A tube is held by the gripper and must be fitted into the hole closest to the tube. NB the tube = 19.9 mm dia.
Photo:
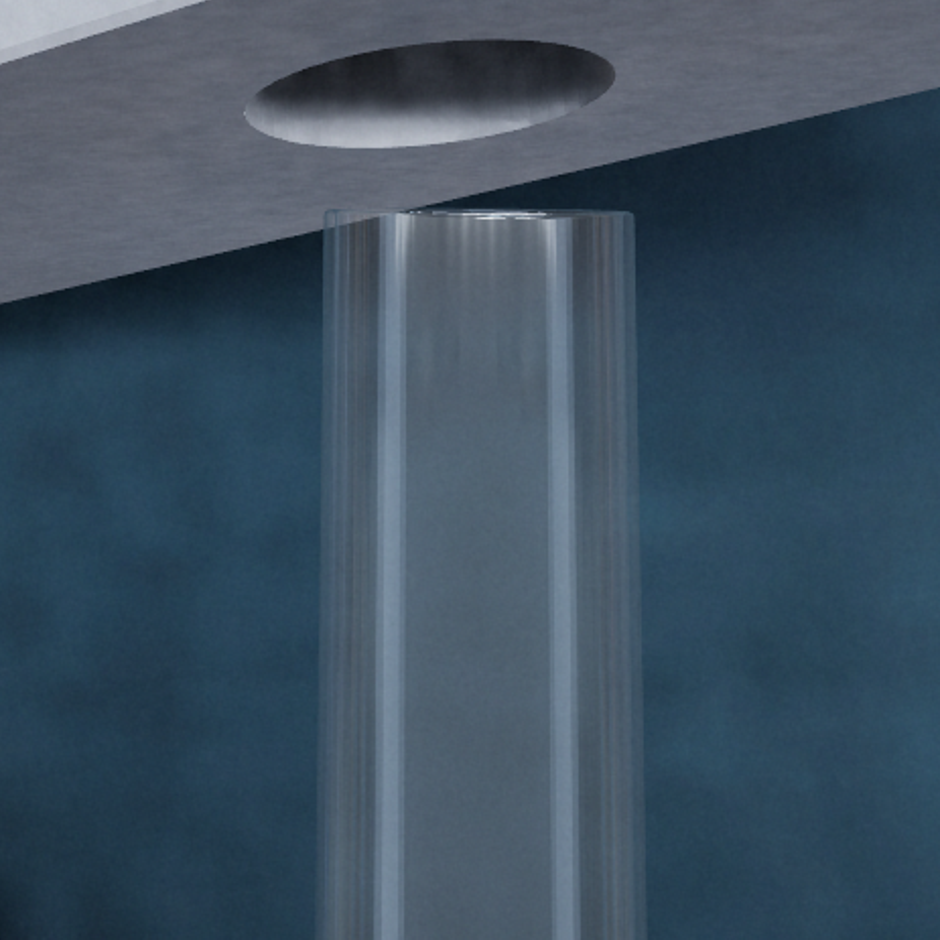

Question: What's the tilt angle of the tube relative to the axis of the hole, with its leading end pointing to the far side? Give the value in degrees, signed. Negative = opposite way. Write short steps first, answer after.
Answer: If it were straight, the tube would be seen about 78° from end-on
It's seen about 89° from end-on
Its back end leans 89 - 78 = 11° to the far side, so its leading end points to the near side
So: -11
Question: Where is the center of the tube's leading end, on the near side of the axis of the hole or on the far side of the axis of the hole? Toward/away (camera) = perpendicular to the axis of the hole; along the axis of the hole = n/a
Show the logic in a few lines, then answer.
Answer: Leading end at (478, 211), hole at (430, 98)
Gap along the axis ≈ 7.0 mm
Pushed straight in, it lands at (465, 106)
Its miss has a component of 12.5 px to the far side
Scale that way ≈ 4.09 px/mm
Offset = 12.5 / 4.09 = 3.1 mm
So: Far side
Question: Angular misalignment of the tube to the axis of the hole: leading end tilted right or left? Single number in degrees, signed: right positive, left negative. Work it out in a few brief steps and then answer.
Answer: Leading end at (478, 211)
30 mm back along its center line: (479, 705)
If it were straight, that would be at (538, 717)
The difference has a component of 57.9 px left
At about 16.69 px/mm, that's 57.9 / 16.69 = 3.5 mm
Its back end leans asin(3.5 / 30) = 7° that way, so its leading end points right
So: +7
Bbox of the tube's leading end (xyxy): [324, 208, 633, 213]
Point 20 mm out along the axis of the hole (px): (466, 417)
